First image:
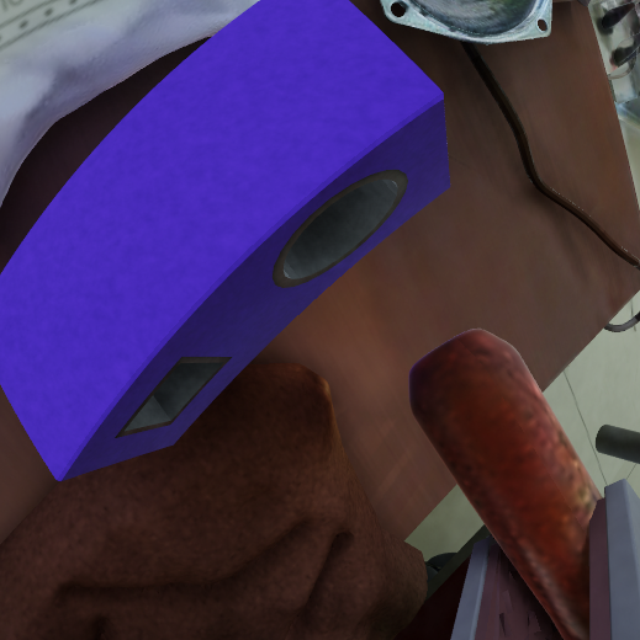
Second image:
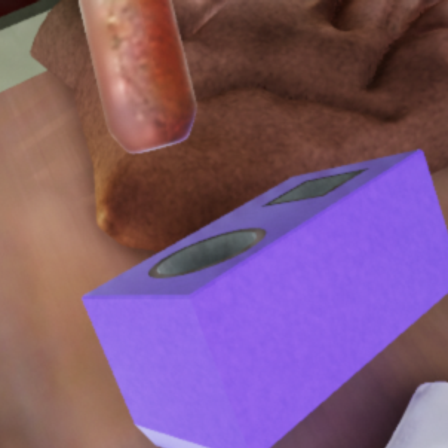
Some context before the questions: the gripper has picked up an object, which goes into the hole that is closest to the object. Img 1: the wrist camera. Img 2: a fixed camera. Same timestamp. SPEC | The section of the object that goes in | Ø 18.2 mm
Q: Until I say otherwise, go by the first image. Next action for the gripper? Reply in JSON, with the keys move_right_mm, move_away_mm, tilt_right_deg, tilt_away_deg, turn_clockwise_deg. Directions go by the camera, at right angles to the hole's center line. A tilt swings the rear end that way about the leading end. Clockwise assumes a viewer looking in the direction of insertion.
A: {"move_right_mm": -0.4, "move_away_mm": -1.6, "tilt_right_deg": 9, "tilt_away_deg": 1, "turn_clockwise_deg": 0}
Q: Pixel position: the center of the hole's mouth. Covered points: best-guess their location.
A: (341, 230)
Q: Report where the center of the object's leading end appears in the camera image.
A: (442, 346)
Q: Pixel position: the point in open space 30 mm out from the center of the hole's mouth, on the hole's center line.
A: (469, 381)
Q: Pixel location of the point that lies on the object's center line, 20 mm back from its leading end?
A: (511, 460)
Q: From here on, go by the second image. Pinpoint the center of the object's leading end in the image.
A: (158, 147)
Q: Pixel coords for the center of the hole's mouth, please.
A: (205, 252)
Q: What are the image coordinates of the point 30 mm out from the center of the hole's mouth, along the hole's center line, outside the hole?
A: (153, 114)
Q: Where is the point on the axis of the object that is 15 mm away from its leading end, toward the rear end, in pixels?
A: (141, 73)
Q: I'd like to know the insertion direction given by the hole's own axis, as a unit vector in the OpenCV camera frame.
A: [0.39, 0.91, 0.17]
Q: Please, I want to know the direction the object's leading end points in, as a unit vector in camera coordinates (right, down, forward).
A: [0.24, 0.96, 0.10]
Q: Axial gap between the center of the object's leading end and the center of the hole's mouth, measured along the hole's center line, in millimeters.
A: 23 mm
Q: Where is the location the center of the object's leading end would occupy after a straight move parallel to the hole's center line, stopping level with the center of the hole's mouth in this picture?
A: (199, 253)
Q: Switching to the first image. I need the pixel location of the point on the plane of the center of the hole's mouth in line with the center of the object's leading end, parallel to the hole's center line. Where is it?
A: (345, 231)
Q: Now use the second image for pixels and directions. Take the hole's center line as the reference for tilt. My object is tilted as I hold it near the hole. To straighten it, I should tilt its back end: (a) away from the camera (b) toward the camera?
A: b
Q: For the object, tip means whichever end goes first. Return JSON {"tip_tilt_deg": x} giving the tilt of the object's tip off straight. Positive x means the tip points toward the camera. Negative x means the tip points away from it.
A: {"tip_tilt_deg": 5.4}
